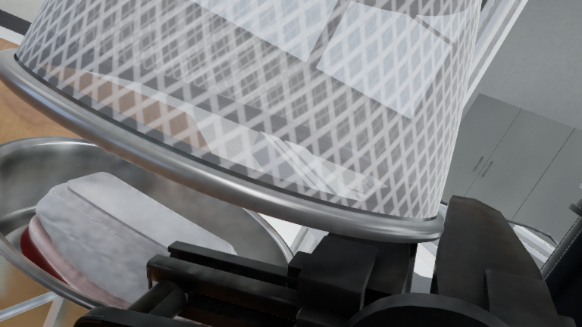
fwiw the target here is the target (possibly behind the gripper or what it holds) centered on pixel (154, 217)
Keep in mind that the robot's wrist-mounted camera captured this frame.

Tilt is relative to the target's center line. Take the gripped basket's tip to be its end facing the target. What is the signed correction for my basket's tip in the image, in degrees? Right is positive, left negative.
-6°

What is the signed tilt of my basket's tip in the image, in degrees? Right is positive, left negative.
6°
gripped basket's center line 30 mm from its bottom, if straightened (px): (293, 40)
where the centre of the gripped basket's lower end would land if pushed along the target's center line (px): (191, 241)

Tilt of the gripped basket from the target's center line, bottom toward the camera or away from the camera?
toward

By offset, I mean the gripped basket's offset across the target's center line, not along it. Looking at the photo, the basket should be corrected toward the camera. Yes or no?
No

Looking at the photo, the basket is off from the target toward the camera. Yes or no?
Yes
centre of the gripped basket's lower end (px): (241, 143)
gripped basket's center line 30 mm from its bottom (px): (282, 35)

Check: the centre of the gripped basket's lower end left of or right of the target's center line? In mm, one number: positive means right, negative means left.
12.3

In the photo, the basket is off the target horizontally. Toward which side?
The right side
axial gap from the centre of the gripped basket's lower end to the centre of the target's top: 32.1 mm
